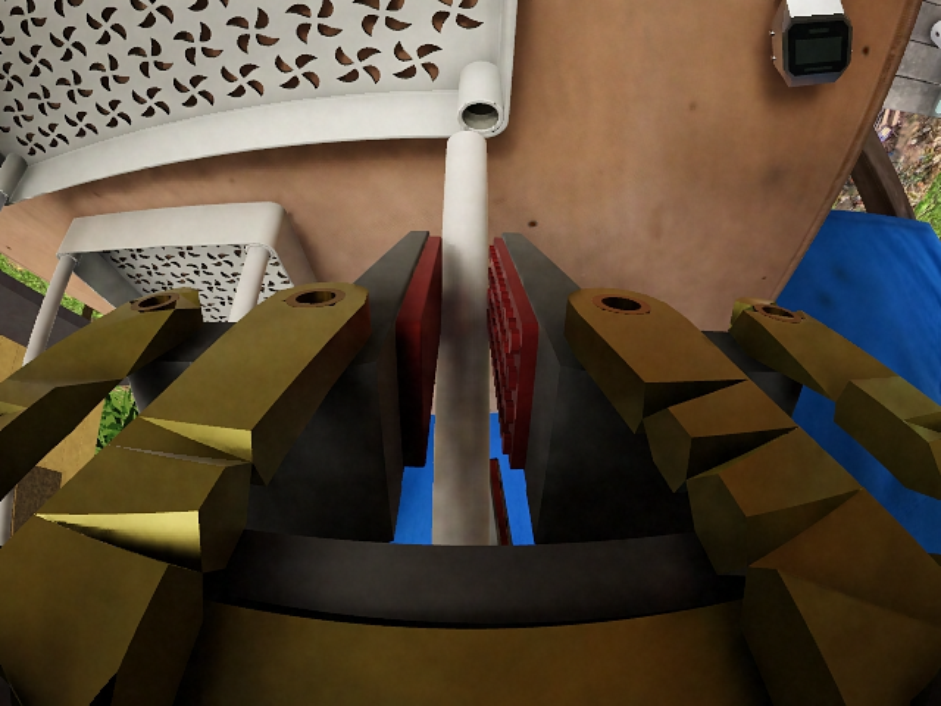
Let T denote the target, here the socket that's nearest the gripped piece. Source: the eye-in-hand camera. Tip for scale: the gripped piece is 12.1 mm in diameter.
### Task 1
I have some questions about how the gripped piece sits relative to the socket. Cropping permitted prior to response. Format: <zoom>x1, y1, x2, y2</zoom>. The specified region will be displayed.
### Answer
<zoom>380, 40, 570, 230</zoom>
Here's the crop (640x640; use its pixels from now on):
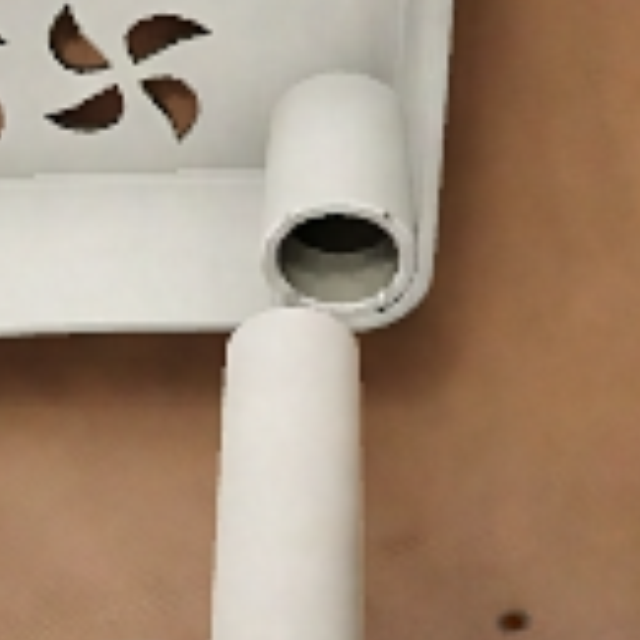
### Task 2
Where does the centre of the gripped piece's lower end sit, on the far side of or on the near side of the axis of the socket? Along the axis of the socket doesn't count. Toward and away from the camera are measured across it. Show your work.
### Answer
Leading end at (293, 353), socket at (338, 262)
Gap along the axis ≈ 18.6 mm
Pushed straight in, it lands at (298, 231)
Its miss has a component of 30.2 px to the near side
Scale that way ≈ 7.45 px/mm
Offset = 30.2 / 7.45 = 4.1 mm
Answer: near side
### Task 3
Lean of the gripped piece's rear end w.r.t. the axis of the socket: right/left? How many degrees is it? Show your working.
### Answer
Leading end at (293, 353)
20 mm back along its center line: (289, 513)
If it were straight, that would be at (285, 514)
The difference has a component of 4.2 px right
At about 11.87 px/mm, that's 4.2 / 11.87 = 0.4 mm
Its rear end leans asin(0.4 / 20) = 1° that way, so its leading end points left
Answer: right, 1°
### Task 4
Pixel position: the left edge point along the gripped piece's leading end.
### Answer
(226, 353)
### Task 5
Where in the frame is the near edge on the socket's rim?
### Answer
(340, 215)
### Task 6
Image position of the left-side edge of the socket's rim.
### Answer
(277, 260)
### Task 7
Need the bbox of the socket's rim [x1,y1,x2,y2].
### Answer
[277, 216, 399, 306]
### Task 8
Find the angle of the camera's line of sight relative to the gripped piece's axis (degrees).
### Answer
43°
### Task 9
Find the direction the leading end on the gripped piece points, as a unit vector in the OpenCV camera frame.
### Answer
[0.01, -0.93, 0.36]
